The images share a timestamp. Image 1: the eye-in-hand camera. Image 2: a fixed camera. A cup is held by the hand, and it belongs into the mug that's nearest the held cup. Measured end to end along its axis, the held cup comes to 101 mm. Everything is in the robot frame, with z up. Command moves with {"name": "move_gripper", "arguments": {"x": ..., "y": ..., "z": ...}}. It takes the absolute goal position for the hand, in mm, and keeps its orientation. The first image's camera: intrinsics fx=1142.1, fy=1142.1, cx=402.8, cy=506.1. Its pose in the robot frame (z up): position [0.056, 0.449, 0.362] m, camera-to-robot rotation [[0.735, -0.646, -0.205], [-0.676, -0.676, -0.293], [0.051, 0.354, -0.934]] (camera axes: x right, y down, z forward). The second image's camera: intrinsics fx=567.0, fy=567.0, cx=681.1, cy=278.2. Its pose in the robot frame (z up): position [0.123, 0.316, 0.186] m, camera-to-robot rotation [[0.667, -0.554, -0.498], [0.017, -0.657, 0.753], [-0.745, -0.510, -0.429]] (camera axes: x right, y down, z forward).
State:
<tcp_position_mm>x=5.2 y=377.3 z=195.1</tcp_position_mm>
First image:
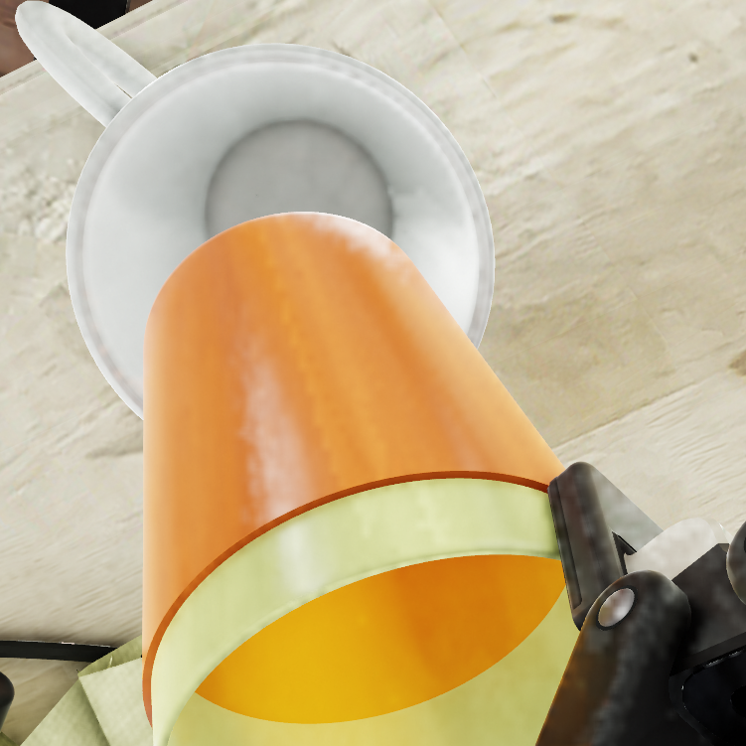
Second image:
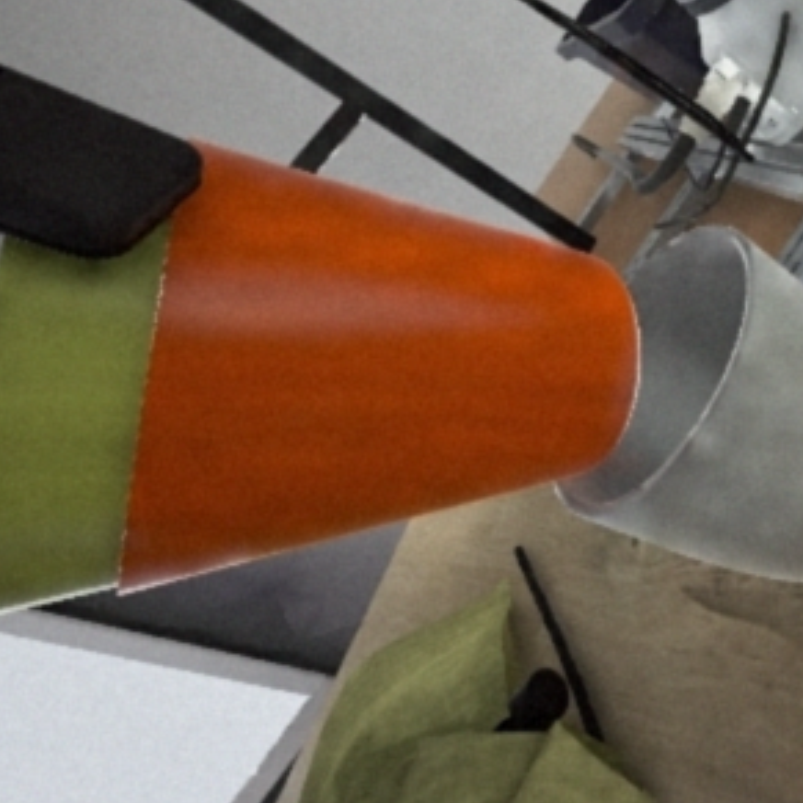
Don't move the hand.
{"name": "move_gripper", "arguments": {"x": 5.2, "y": 377.3, "z": 195.1}}
